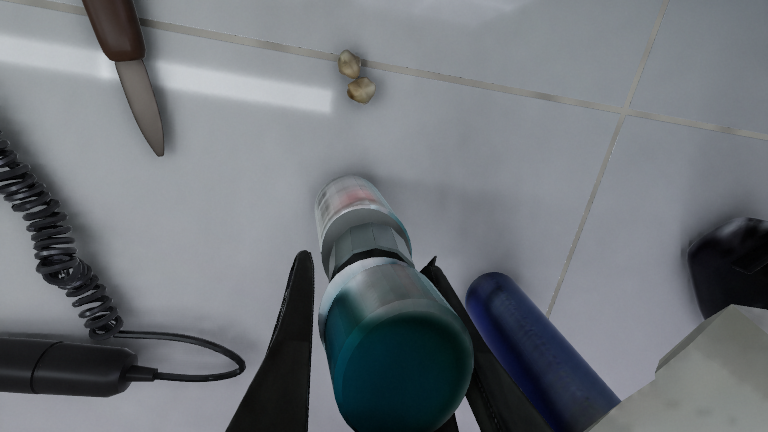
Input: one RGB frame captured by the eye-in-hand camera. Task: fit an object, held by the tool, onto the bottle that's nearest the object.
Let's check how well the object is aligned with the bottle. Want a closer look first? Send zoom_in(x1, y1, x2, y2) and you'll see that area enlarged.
zoom_in(230, 162, 500, 432)
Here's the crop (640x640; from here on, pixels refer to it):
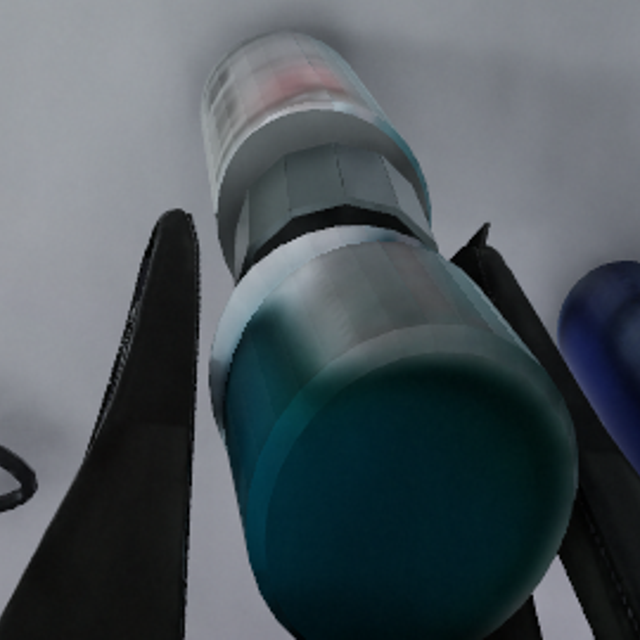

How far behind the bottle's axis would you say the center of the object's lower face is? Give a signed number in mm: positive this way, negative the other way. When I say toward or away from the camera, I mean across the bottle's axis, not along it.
0.9

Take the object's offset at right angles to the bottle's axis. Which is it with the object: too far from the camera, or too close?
Too far from the camera, 0.9 mm.

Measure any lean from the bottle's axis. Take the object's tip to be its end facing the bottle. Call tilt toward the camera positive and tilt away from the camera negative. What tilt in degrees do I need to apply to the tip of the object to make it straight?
+2°

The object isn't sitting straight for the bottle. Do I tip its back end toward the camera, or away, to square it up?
Away

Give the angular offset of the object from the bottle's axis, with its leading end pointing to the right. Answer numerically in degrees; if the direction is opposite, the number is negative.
-6

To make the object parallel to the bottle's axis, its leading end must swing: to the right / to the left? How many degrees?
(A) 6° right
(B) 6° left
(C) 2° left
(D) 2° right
A

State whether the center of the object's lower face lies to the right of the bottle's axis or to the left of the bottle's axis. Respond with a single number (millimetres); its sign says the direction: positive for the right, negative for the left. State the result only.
-0.9

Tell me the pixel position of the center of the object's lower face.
(351, 384)

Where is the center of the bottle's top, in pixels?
(342, 293)

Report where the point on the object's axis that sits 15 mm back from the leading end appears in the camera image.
(380, 467)

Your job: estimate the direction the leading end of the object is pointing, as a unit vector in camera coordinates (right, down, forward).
[-0.22, -0.30, 0.93]

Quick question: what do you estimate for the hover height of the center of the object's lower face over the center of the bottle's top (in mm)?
19.5

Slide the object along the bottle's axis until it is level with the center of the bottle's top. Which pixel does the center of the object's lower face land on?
(337, 299)
